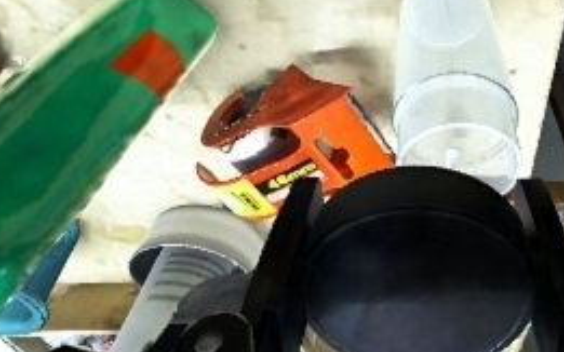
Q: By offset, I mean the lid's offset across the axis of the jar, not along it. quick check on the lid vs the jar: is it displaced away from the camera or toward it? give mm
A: toward the camera, 15.2 mm

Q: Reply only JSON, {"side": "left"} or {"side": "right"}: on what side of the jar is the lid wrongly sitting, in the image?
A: {"side": "left"}

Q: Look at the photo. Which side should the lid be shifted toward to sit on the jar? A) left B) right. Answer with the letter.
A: B

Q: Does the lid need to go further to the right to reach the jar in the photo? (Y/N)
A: Y

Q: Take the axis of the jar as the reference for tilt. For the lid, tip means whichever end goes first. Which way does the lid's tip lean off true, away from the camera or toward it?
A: Away

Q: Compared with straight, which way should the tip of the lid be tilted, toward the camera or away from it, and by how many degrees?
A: Toward the camera, 11°

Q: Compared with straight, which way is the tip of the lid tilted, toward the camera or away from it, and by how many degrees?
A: Away from the camera, 11°
